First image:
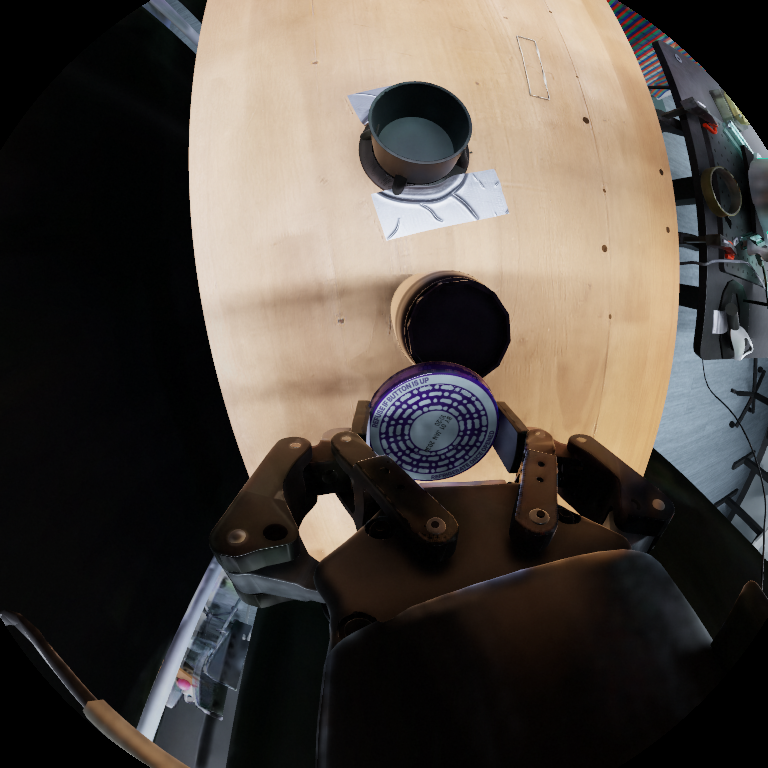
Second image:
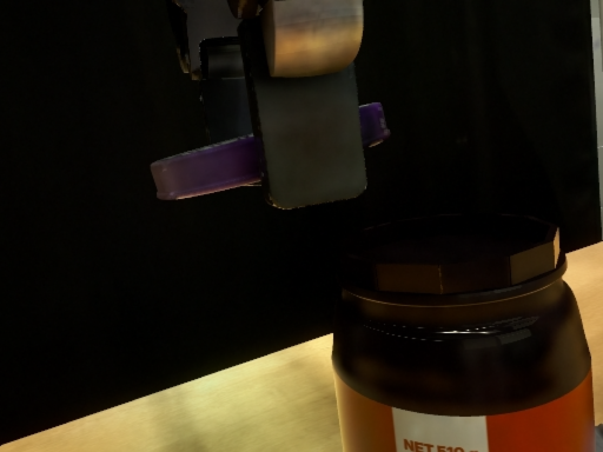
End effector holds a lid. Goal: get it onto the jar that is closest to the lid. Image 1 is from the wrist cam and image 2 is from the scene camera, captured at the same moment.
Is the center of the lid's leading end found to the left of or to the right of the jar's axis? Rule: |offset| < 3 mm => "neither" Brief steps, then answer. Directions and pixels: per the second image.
Leading end at [274, 165], jar at [440, 234]
Gap along the axis ≈ 25.8 mm
Pushed straight on, it lands at [288, 252]
Its miss has a component of 153.4 px to the left
Scale that way ≈ 3.48 px/mm
Offset = 153.4 / 3.48 = 44.1 mm
Answer: Left

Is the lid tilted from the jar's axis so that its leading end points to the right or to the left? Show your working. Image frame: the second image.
Leading end at [274, 165]
10 mm back along its center line: [265, 130]
If it were straight, that would be at [269, 130]
The difference has a component of 3.9 px to the left
At about 3.51 px/mm, that's 3.9 / 3.51 = 1.1 mm
Its tail end leans asin(1.1 / 10) = 6° that way, so its leading end points to the right
Answer: Right

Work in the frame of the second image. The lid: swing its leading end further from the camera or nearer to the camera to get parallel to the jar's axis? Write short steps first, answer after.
Leading end at [274, 165]
10 mm back along its center line: [265, 130]
If it were straight, that would be at [269, 130]
The difference has a component of 0.3 px nearer to the camera
At about 0.6 px/mm, that's 0.3 / 0.6 = 0.5 mm
Its tail end leans asin(0.5 / 10) = 3° that way, so its leading end points further from the camera
Answer: Nearer
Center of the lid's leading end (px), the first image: [432, 422]
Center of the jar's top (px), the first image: [461, 334]
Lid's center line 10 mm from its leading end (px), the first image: [435, 433]
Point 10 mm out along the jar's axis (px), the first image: [466, 338]
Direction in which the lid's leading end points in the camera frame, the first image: [0.00, -0.45, 0.89]
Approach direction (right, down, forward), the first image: [-0.01, -0.34, 0.94]
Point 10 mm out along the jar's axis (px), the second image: [437, 199]
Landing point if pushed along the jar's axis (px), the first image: [425, 402]
